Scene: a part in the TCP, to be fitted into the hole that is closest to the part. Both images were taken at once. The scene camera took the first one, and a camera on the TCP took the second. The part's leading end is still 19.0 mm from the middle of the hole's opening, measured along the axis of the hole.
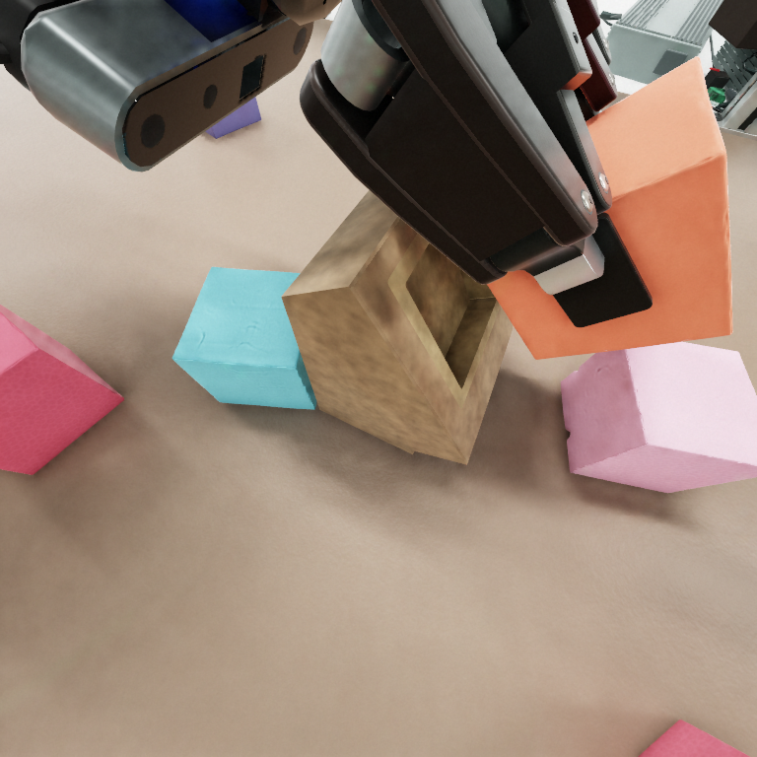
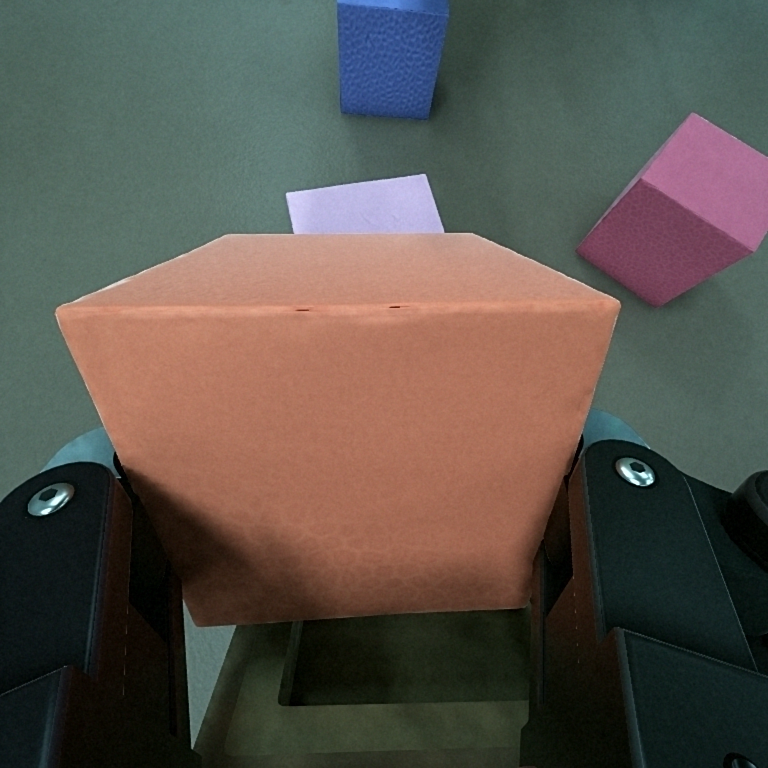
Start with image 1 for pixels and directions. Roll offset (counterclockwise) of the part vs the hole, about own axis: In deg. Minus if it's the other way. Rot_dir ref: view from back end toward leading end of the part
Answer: 1

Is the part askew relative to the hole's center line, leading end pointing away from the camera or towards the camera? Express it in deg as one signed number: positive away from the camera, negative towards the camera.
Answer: 5

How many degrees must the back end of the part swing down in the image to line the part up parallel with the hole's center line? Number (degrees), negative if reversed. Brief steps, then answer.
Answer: Leading end at (518, 267)
50 mm back along its center line: (671, 214)
If it were straight, that would be at (671, 246)
The difference has a component of 32.3 px up in the image
At about 3.24 px/mm, that's 32.3 / 3.24 = 10.0 mm
Its back end leans asin(10.0 / 50) = 12° that way, so its leading end points down in the image
So: 12

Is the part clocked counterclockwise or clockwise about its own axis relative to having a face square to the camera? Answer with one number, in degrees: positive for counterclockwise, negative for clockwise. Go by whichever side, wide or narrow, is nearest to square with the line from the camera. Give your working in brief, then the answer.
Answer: Across its leading end, its midline runs from (488, 207) to (542, 315)
Square to the camera, that would run from (501, 196) to (534, 333)
So it's rolled about 32° counterclockwise
So: 32

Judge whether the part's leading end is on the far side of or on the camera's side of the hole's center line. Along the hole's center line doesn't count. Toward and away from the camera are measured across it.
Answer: far side

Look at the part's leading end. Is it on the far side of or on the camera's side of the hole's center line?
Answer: far side
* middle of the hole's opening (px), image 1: (462, 292)
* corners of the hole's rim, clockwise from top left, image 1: (465, 182), (497, 297), (460, 392), (405, 283)
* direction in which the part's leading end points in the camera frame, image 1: [-0.68, 0.09, 0.72]
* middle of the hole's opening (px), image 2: (429, 569)
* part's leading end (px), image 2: (363, 498)
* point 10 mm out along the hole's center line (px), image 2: (432, 537)
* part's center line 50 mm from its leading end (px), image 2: (356, 309)
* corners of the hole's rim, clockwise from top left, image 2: (317, 497), (506, 499), (628, 697), (276, 706)
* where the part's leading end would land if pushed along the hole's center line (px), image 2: (361, 558)
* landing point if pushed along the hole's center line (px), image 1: (476, 273)

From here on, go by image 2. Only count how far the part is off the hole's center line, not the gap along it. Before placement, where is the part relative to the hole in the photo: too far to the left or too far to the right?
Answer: It's too far to the left.

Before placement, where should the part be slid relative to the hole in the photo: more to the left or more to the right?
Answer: It should be slid more to the right.
